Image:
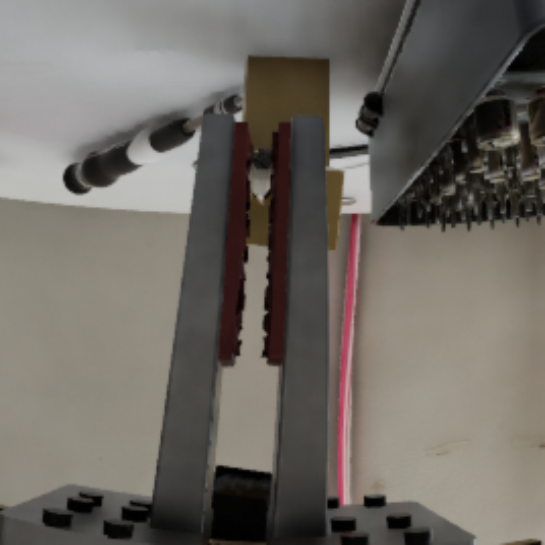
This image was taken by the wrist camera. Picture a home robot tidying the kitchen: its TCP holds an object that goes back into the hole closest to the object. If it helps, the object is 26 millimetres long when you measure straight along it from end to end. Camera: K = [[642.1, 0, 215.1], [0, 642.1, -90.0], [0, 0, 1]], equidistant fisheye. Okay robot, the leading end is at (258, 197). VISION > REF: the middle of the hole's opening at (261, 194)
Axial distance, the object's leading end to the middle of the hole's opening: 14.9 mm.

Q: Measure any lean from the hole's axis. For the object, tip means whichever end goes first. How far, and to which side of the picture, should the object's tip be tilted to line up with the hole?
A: 2° to the right
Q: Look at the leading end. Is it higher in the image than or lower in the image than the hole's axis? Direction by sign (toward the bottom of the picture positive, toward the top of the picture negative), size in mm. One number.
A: -0.4
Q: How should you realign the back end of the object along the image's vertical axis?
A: Tilt it down
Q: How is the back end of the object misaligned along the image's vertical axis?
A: Tilted up
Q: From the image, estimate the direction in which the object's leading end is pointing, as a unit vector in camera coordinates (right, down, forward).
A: [0.03, 0.67, 0.74]
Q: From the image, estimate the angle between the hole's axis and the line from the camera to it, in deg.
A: 4 degrees
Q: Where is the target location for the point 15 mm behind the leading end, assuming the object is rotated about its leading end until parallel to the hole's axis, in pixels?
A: (258, 204)
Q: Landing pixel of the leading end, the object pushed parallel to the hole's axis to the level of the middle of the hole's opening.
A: (258, 192)
